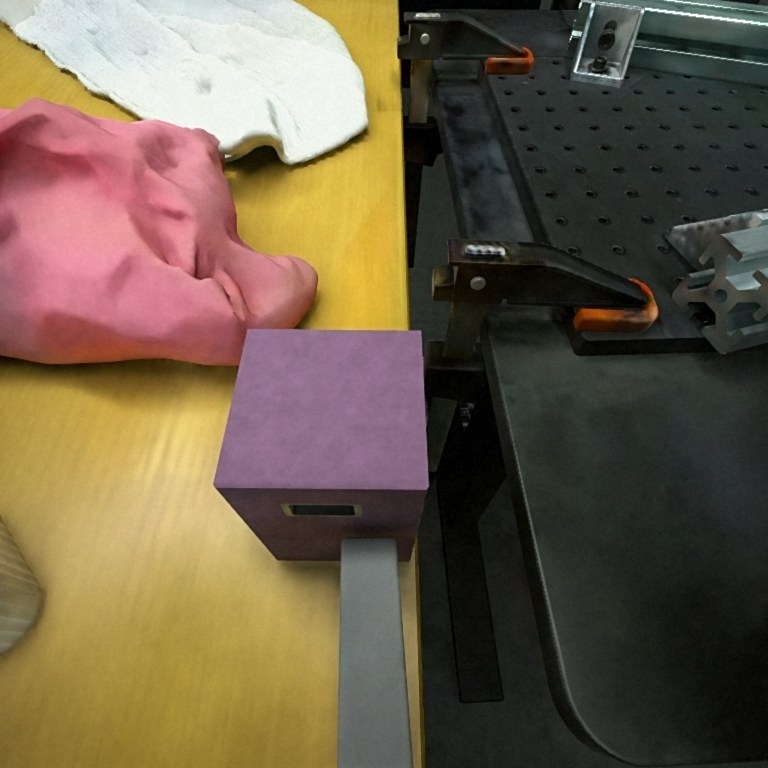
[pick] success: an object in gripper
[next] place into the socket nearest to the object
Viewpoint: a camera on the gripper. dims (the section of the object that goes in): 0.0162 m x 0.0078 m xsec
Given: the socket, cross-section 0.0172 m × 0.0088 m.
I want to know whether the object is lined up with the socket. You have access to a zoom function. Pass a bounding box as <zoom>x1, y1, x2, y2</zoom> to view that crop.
<zoom>170, 448, 490, 768</zoom>
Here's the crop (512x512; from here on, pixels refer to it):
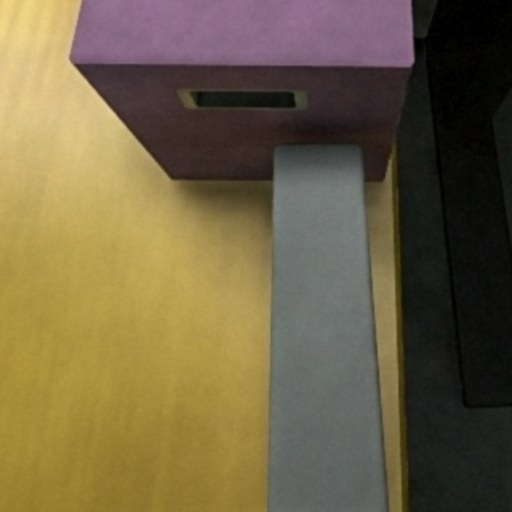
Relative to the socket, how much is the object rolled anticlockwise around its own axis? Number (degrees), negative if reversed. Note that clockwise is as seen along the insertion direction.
3
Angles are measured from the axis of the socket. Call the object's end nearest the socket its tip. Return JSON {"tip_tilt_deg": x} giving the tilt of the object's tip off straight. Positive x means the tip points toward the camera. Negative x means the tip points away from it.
{"tip_tilt_deg": -16}
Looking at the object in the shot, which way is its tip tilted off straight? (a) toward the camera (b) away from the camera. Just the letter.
b
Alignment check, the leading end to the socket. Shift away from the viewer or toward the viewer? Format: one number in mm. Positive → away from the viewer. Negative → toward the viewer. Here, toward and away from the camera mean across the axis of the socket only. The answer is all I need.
-18.1
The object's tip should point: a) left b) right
b
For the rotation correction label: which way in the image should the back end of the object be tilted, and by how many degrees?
Left, 2°
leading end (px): (317, 149)
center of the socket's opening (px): (243, 99)
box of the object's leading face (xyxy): [274, 135, 359, 163]
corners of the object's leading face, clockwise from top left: (274, 141), (358, 135), (359, 158), (278, 163)
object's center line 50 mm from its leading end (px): (325, 487)
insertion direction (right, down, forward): [0.01, -0.84, 0.55]
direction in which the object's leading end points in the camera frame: [-0.05, -0.65, 0.76]
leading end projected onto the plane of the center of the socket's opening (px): (317, 131)
